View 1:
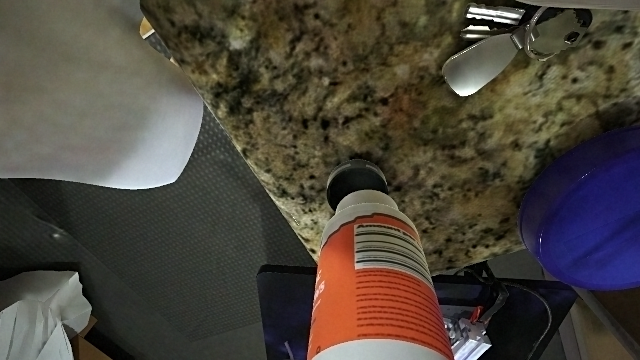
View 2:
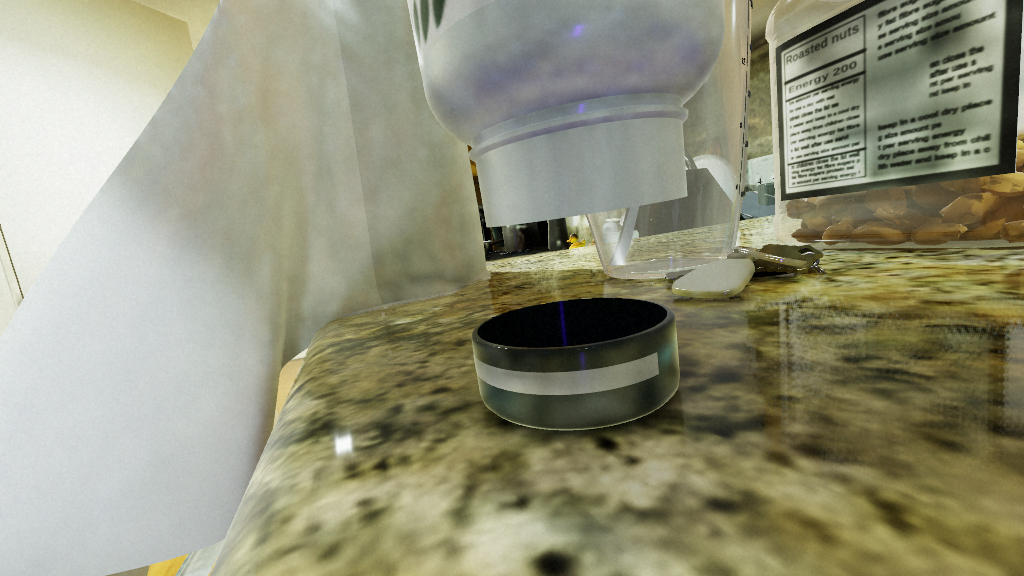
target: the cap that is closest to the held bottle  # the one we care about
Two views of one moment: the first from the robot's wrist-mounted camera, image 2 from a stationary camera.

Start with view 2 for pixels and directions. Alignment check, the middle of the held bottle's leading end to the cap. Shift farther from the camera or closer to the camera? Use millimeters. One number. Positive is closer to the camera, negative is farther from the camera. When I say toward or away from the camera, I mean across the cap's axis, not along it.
-0.8

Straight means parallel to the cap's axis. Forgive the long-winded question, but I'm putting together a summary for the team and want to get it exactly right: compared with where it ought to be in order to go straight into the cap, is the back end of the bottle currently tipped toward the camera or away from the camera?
Toward

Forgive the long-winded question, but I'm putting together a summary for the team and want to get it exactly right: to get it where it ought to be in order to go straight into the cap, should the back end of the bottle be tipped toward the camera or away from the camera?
Away
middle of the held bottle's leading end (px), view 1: (366, 215)
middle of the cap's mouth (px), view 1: (357, 195)
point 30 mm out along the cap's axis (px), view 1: (359, 223)
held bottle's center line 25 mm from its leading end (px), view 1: (369, 246)
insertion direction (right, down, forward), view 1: [0.07, -0.48, 0.87]
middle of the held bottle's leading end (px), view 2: (581, 211)
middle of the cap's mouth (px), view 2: (568, 318)
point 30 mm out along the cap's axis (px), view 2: (550, 165)
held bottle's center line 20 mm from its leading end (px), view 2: (568, 100)
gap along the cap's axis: 20.6 mm
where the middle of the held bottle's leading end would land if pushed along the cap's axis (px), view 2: (593, 316)
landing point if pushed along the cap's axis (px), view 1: (364, 197)

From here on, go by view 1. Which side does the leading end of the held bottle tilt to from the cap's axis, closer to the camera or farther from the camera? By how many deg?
3° closer

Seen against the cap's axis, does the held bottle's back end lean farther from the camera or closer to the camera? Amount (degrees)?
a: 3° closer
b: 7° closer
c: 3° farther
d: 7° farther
c
